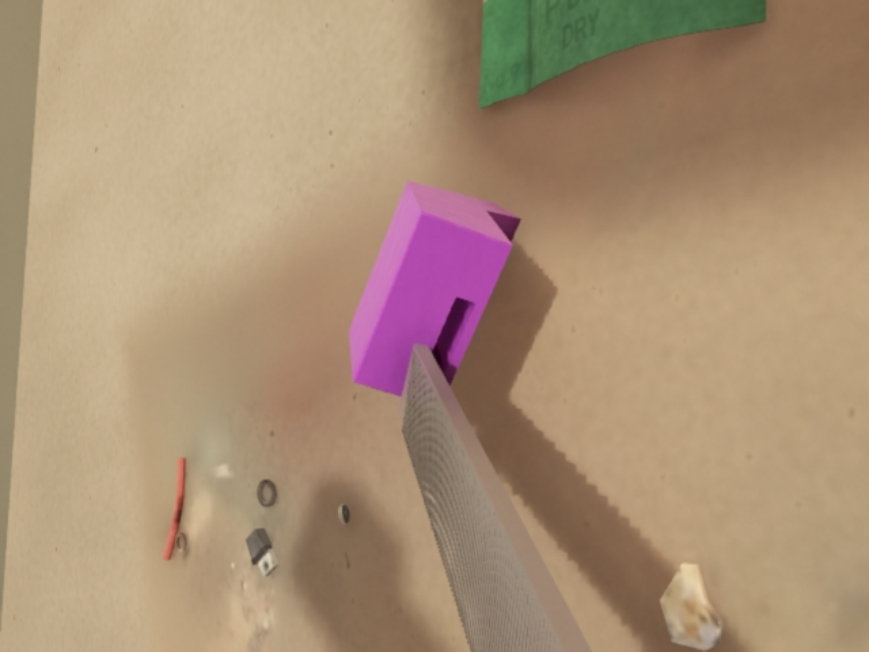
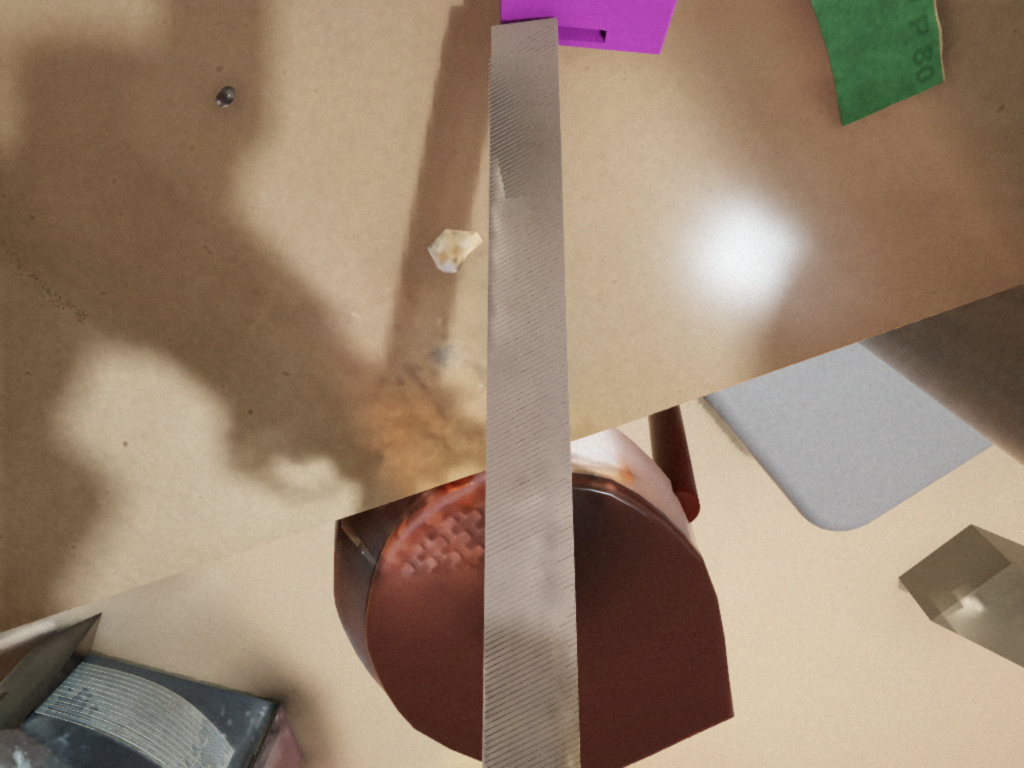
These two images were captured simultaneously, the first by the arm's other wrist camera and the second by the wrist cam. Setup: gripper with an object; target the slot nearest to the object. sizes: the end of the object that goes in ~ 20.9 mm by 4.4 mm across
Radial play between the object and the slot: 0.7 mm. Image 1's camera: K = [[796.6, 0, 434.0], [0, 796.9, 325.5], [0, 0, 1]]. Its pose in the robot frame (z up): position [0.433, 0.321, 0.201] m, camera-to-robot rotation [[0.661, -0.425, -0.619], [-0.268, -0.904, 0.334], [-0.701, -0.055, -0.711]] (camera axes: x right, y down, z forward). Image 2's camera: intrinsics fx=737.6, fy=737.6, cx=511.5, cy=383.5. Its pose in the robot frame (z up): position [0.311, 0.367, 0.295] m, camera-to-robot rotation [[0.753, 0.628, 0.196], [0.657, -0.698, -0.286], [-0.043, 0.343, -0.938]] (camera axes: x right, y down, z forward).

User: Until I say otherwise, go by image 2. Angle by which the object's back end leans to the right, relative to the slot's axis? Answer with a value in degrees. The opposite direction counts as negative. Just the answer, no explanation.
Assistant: 5
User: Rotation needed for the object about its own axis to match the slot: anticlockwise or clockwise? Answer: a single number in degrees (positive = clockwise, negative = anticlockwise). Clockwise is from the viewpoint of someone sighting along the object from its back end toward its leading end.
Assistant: 7
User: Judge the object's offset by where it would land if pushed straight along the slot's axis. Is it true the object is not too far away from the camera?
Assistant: Yes
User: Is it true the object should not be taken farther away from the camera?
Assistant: No
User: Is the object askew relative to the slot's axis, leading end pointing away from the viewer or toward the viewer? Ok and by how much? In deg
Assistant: 1° toward
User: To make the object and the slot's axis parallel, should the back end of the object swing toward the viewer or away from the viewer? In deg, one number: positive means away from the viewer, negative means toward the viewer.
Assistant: -1
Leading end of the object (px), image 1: [412, 378]
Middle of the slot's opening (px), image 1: [449, 336]
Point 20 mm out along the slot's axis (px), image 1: [461, 367]
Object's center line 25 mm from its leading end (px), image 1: [428, 414]
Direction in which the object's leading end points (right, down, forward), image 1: [-0.18, -0.30, 0.94]
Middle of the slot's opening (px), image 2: [569, 33]
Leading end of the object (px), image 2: [524, 24]
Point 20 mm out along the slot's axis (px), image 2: [564, 90]
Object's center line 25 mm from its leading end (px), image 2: [524, 98]
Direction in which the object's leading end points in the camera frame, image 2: [0.00, -0.98, 0.20]
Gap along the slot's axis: 2.8 mm
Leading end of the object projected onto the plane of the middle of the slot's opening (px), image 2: [525, 16]
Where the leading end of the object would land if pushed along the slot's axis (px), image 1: [411, 373]
